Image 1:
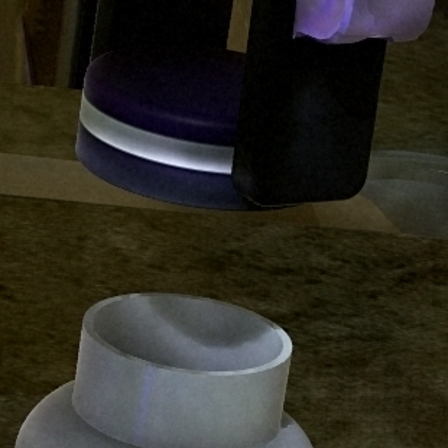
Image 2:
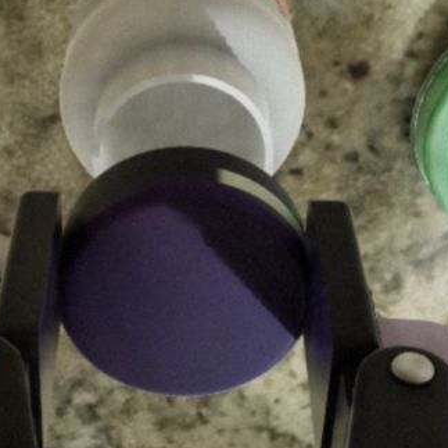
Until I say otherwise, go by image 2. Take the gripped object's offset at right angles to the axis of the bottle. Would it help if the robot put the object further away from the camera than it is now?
No
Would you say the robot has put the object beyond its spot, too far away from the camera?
Yes
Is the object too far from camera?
Yes
